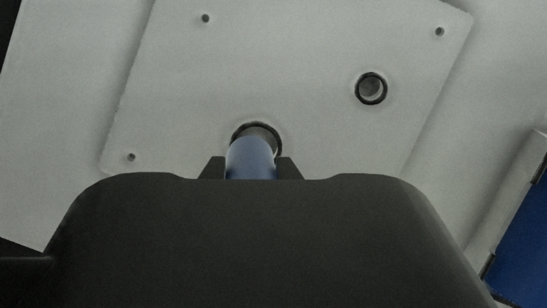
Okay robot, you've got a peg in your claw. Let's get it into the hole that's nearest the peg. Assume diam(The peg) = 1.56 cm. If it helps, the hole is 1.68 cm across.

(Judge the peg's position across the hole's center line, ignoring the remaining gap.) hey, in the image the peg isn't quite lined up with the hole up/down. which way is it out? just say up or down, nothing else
up
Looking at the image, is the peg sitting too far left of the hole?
Yes
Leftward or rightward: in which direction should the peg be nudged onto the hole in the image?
Rightward
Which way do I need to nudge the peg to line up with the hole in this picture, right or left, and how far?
Right, 0.7 mm
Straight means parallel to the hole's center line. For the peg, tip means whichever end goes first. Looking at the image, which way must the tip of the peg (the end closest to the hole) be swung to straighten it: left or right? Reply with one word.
right
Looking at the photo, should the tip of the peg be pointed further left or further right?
It should be pointed further right.
